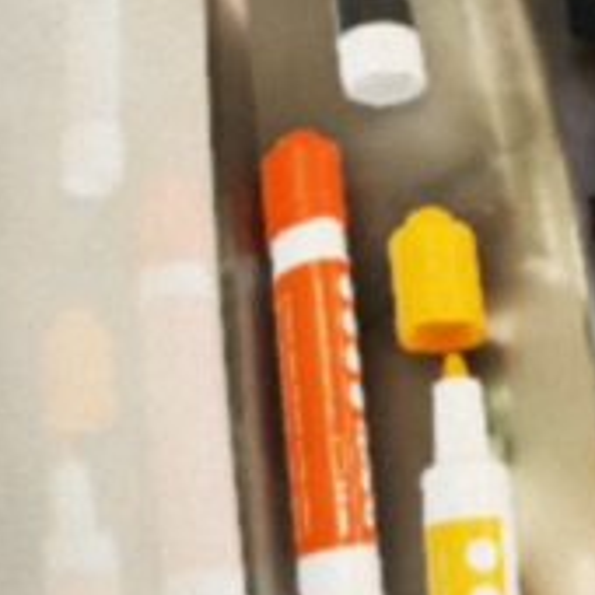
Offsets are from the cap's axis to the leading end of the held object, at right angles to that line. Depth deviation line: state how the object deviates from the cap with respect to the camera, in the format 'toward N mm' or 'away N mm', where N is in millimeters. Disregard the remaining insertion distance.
toward 3.2 mm

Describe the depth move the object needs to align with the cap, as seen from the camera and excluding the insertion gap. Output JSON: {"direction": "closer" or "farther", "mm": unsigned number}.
{"direction": "farther", "mm": 3.2}

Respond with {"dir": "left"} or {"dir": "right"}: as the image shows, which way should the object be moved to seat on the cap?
{"dir": "left"}

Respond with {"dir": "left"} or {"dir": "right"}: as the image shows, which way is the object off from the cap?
{"dir": "right"}
